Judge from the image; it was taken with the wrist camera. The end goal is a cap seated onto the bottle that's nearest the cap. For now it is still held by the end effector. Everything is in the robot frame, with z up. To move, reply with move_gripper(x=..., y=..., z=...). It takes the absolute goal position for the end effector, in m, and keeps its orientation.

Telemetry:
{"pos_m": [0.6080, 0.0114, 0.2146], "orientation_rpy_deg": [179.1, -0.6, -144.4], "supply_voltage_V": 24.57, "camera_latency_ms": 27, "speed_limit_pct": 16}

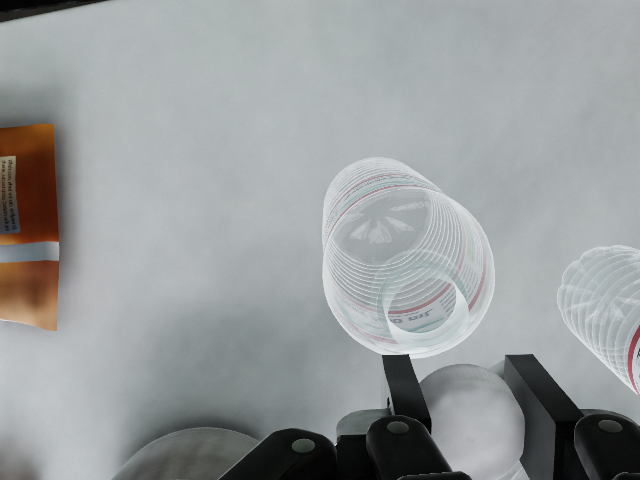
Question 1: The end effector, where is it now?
[0.6080, 0.0114, 0.2146]
